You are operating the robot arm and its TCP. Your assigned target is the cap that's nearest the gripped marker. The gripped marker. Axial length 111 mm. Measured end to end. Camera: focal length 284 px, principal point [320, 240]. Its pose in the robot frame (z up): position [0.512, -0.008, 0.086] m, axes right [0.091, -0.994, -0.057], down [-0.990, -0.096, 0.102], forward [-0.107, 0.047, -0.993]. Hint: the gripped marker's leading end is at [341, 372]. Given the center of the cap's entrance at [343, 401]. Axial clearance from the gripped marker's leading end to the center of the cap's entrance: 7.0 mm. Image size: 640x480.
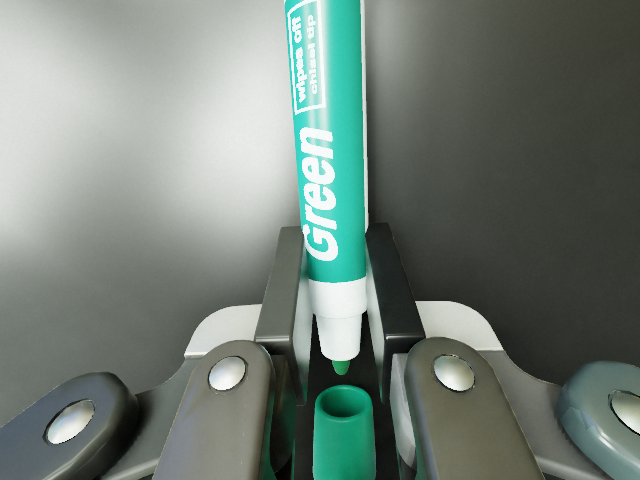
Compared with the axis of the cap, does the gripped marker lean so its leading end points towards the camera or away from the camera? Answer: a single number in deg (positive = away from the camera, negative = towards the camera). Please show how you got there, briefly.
If it were straight, the gripped marker would be seen about 59° from end-on
It's seen about 54° from end-on
Its rear end leans 59 - 54 = 5° towards the camera, so its leading end points away from the camera
Final answer: 5
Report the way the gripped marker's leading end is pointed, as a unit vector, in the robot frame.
[-0.99, -0.14, -0.09]
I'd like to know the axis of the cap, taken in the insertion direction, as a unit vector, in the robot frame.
[-0.99, -0.17, 0.00]
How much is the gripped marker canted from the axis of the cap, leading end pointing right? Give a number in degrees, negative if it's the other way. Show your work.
Leading end at [341, 372]
50 mm back along its center line: [333, 200]
If it were straight, that would be at [329, 201]
The difference has a component of 4.0 px right
At about 3.72 px/mm, that's 4.0 / 3.72 = 1.1 mm
Its rear end leans asin(1.1 / 50) = 1° that way, so its leading end points left
Final answer: -1
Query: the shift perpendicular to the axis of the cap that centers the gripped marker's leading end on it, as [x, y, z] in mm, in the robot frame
[0.0, 0.1, 3.0]
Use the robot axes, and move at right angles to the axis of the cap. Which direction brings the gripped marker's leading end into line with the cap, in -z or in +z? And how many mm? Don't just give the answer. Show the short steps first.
Move right ≈ -0.1 mm, along [0.17, -0.99, -0.02]
Move away from the camera ≈ -3.0 mm, along [-0.01, 0.02, -1.00]
z: -0.1 × -0.02 + -3.0 × -1.0 = 3.0 mm
Final answer: +z, 3.0 mm
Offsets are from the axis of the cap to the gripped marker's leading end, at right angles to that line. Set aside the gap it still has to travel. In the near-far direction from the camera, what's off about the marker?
It's too far from the camera.
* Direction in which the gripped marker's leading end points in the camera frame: [0.06, 0.98, 0.19]
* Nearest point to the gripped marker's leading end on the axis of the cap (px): [341, 378]
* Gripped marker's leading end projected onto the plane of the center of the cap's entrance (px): [343, 394]
